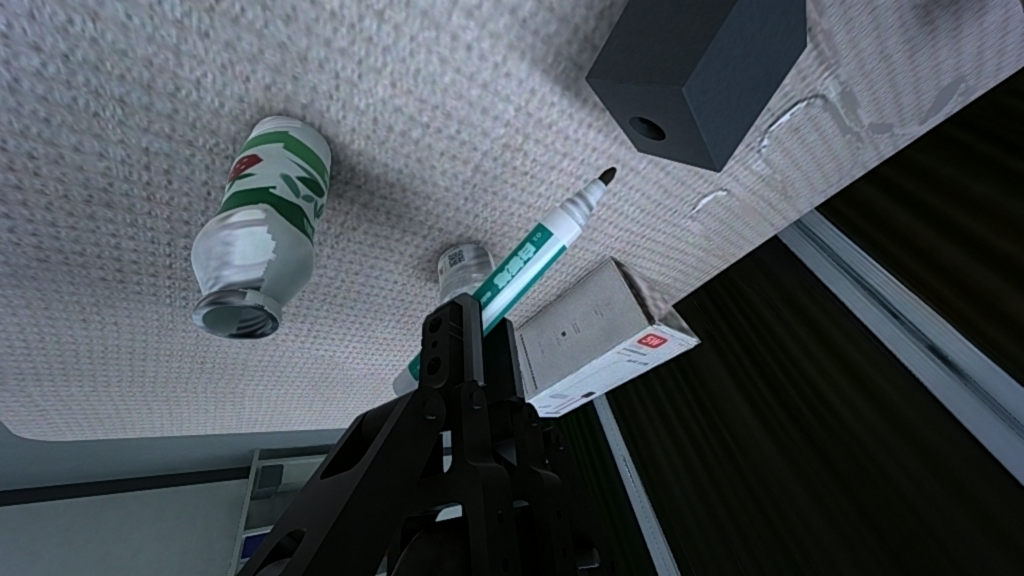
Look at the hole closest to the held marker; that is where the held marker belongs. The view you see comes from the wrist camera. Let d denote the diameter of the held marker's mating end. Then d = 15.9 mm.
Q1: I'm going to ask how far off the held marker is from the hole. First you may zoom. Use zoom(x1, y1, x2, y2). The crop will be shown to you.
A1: zoom(440, 0, 750, 310)
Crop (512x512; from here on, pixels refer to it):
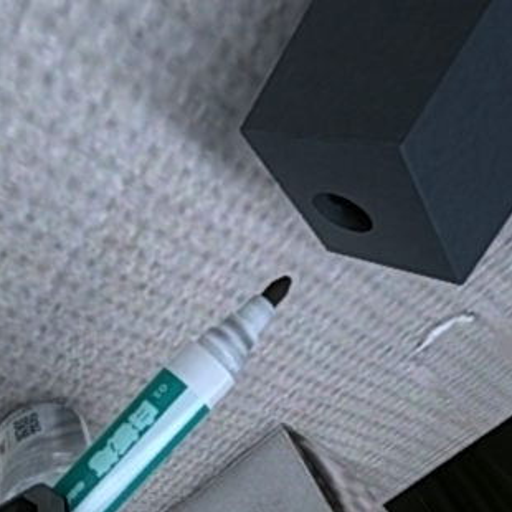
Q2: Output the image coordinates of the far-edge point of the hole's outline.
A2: (334, 224)
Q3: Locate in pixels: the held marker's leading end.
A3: (289, 277)
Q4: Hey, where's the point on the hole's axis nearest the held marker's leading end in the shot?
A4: (293, 290)
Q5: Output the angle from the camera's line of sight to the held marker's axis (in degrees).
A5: 70.8°
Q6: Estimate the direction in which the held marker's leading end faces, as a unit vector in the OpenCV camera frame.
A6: [0.68, -0.73, -0.11]
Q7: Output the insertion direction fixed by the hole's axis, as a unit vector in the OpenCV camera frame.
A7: [0.50, -0.84, -0.19]
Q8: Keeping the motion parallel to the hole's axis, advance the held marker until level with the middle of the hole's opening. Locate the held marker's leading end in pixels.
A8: (340, 194)
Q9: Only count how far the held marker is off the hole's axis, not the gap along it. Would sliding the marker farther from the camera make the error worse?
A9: No
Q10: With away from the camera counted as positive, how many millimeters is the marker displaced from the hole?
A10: -8.5 mm
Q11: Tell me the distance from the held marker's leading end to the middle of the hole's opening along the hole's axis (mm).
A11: 21.1 mm
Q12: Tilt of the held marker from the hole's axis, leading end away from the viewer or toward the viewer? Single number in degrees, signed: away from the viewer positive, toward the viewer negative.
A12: +5.7
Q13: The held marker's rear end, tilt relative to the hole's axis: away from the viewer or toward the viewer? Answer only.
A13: toward
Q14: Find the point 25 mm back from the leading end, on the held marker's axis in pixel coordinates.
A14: (216, 356)
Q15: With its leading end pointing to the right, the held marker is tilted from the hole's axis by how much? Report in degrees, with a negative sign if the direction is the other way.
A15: +11.6
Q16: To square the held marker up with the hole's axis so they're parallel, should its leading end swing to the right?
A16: no
